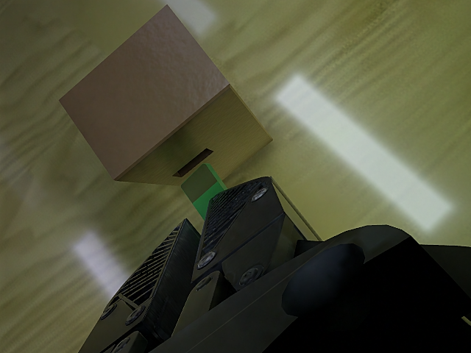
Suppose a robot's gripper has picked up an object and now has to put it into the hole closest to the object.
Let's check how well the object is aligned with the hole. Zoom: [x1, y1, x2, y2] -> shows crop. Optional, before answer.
[140, 130, 240, 230]
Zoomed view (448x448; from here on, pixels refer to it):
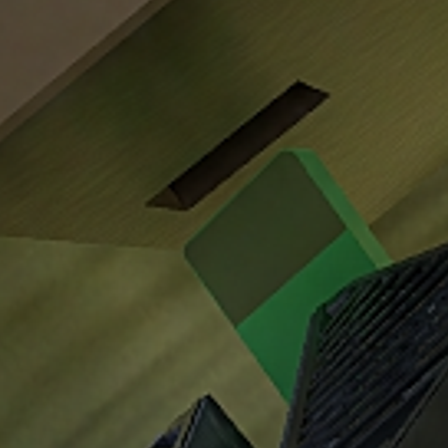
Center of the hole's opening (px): (240, 148)
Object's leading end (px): (242, 185)
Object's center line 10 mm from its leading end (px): (311, 281)
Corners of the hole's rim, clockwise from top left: (143, 205), (297, 80), (331, 95), (187, 211)
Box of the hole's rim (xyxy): [143, 80, 331, 211]
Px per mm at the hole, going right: 11.8
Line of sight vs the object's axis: 83°
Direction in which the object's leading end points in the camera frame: [-0.58, -0.81, 0.06]
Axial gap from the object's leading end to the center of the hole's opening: 0.0028 m
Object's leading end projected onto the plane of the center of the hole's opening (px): (223, 159)
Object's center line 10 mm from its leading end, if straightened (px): (311, 279)
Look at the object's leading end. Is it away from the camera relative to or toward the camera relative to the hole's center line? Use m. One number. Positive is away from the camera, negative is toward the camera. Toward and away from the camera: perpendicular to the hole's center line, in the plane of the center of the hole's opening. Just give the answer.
-0.0004
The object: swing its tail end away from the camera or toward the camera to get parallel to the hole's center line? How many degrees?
6° toward
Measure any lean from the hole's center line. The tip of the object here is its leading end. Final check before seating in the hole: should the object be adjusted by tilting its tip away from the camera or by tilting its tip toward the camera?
It should be adjusted by tilting its tip 6° away from the camera.
